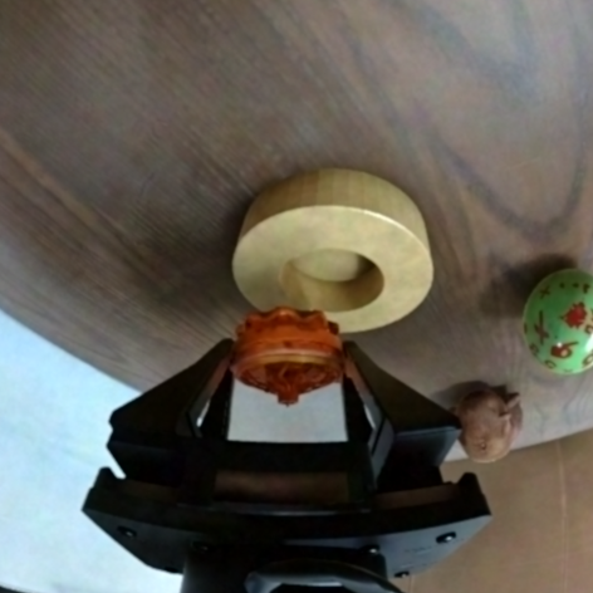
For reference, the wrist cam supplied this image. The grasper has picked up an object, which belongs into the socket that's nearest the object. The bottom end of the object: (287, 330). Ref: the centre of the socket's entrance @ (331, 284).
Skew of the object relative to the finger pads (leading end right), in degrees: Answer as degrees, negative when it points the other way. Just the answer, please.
-1

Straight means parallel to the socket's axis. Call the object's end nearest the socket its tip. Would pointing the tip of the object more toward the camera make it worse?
Yes

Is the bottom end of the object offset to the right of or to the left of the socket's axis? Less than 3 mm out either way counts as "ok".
Left

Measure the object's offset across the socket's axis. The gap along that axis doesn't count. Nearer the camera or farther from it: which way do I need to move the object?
Nearer the camera.

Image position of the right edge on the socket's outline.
(383, 289)

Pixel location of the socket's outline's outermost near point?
(337, 248)

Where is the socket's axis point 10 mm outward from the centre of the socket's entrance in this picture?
(330, 300)

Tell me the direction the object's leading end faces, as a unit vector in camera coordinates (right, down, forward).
[0.00, -0.79, 0.61]

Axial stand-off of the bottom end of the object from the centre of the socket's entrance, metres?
0.0262 m

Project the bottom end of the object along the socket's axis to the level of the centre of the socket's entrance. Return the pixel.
(293, 287)

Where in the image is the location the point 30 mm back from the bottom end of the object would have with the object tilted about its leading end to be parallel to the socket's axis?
(278, 389)
